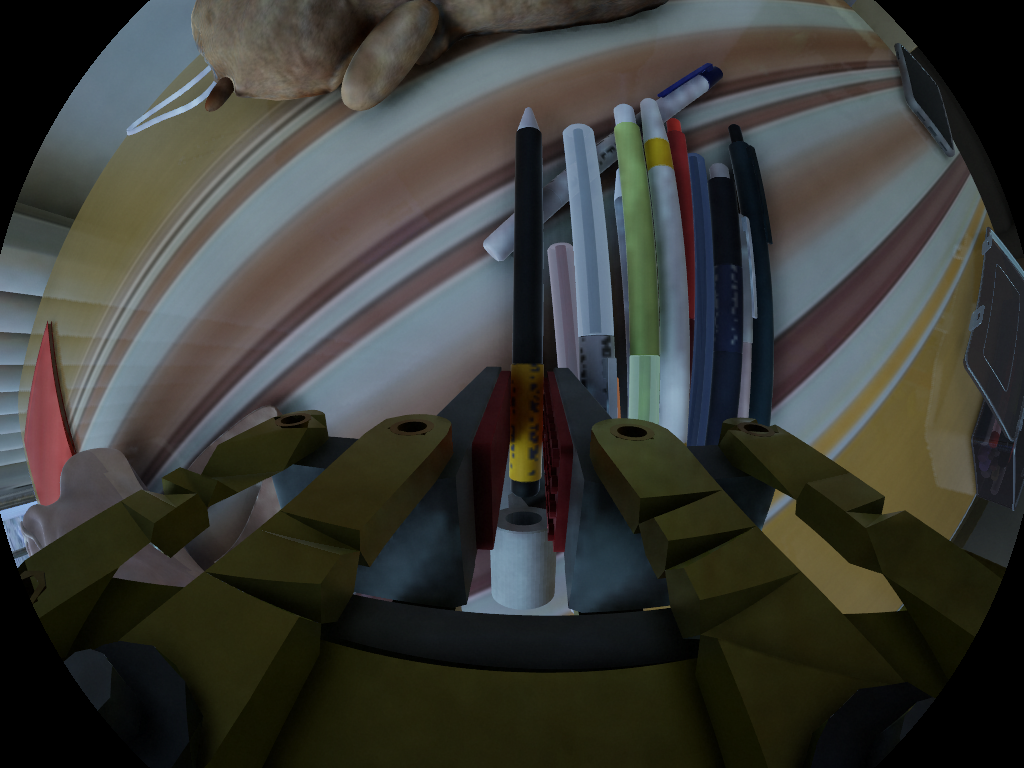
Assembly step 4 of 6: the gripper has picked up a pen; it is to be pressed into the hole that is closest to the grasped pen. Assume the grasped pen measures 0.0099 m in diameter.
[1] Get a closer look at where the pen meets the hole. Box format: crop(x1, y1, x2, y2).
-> crop(440, 380, 610, 550)
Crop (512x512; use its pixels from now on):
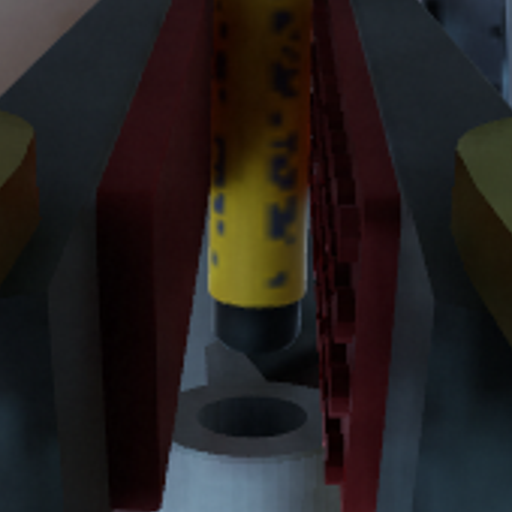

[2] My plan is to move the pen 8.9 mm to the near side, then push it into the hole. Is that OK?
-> Yes. It's already straight, so go ahead.
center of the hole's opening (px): [251, 416]
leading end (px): [255, 342]
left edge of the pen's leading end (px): [212, 341]
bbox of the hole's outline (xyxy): [196, 395, 307, 438]
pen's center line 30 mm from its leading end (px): [261, 56]
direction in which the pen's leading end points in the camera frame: [-0.01, 1.00, 0.04]
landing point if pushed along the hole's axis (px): [255, 383]
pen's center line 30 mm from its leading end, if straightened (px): [256, 56]
